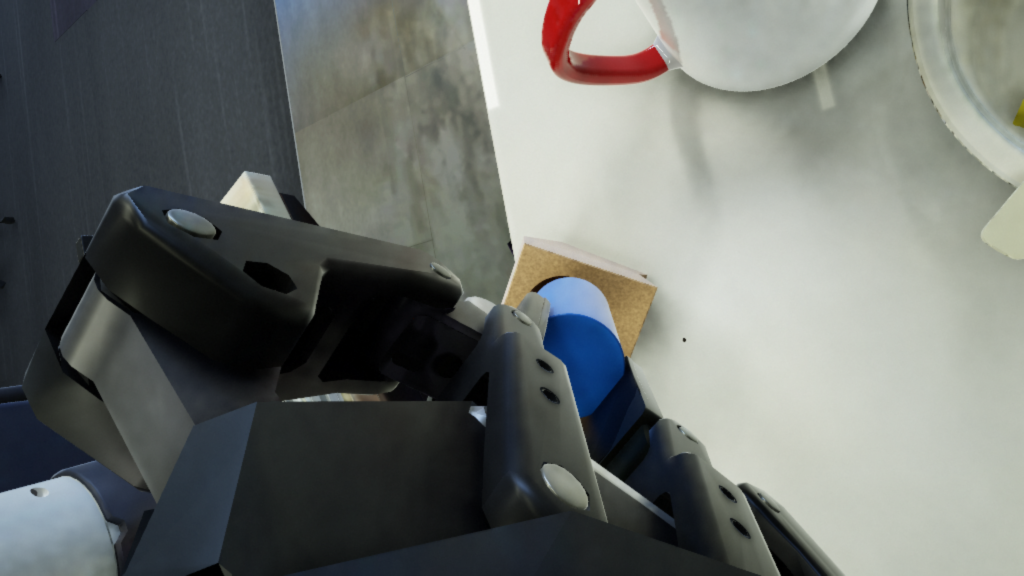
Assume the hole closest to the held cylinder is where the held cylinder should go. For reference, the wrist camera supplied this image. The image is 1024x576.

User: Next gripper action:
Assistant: Tilt the held cylinder's tail end 5° right, pivoting on its leading end. Shift the held cylinder 2 mm left and 3 mm down in the image. Then push it straight in.
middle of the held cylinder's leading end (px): (569, 315)
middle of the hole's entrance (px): (561, 313)
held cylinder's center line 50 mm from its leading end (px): (570, 358)
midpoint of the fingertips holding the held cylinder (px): (563, 359)
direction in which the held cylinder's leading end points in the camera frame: [0.10, -0.19, 0.98]
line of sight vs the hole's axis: 14°
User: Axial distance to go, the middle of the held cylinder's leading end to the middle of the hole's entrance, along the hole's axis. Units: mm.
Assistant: Unclear from nearly end-on: about 4 to 26 mm. A look from the side would settle it.
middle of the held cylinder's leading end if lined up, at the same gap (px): (564, 323)
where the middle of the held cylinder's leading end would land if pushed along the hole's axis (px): (565, 307)
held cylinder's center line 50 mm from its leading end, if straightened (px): (585, 357)
